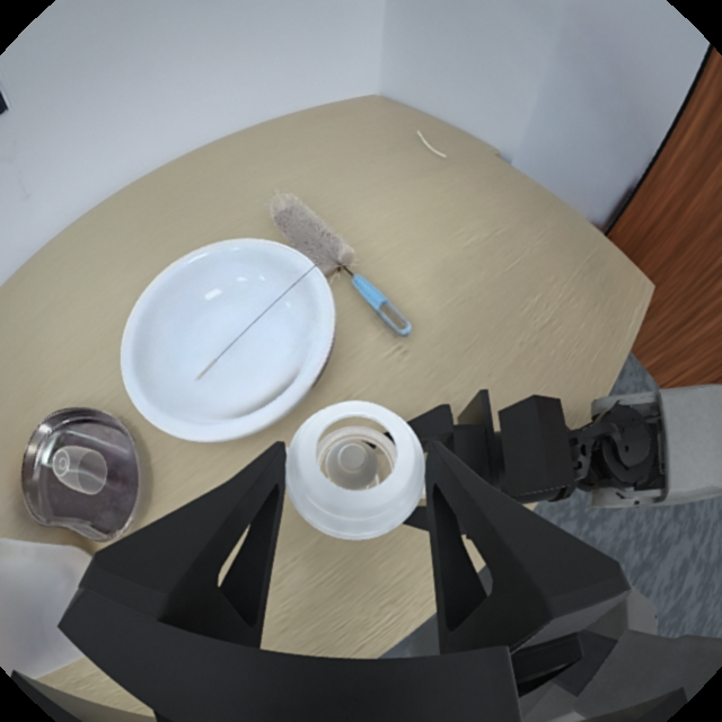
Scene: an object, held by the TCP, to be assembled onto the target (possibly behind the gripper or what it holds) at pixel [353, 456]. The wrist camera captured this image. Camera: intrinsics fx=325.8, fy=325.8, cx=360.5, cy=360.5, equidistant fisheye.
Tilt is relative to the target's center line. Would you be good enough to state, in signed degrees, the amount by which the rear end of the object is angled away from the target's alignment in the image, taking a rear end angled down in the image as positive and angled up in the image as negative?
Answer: -8°
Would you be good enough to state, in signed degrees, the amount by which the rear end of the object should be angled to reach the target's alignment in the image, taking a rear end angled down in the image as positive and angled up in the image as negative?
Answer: +8°
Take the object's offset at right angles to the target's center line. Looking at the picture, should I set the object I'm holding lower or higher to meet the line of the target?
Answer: higher
